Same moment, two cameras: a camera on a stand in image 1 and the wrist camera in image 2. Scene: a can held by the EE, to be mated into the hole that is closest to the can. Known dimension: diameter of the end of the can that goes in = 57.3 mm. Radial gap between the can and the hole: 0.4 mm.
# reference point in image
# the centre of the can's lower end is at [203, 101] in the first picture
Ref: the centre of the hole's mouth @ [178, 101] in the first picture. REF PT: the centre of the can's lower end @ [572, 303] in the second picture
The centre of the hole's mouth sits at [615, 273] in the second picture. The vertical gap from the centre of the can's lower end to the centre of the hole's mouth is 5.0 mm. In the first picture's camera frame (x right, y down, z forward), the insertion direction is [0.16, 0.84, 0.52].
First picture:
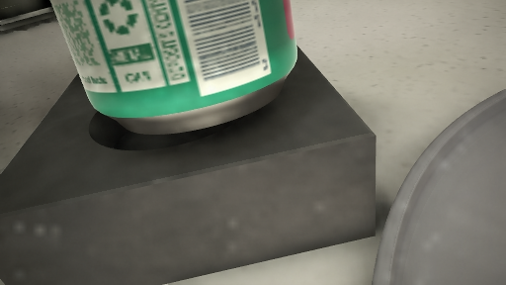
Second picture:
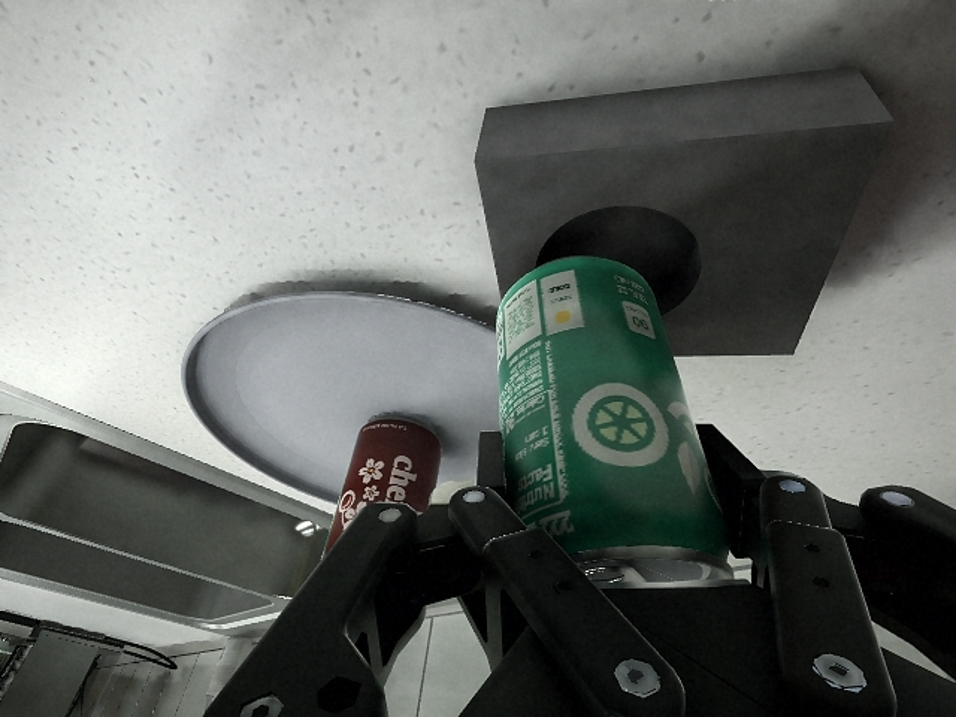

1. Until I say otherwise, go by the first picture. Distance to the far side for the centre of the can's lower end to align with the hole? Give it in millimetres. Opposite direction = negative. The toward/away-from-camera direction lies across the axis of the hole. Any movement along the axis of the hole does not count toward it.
16.8
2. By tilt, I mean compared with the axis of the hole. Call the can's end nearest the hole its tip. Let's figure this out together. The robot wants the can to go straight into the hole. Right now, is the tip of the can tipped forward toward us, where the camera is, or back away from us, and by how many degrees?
Forward toward us, 7.2 degrees.
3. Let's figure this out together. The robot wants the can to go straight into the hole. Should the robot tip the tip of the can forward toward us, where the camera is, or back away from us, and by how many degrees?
Back away from us, 7.2 degrees.
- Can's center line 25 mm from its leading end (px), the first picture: [179, 11]
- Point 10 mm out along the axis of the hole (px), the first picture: [169, 73]
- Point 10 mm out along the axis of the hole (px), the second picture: [616, 293]
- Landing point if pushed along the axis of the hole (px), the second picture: [572, 294]
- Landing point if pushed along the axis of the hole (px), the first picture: [207, 116]
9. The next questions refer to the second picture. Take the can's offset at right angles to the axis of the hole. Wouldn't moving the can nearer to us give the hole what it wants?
Yes
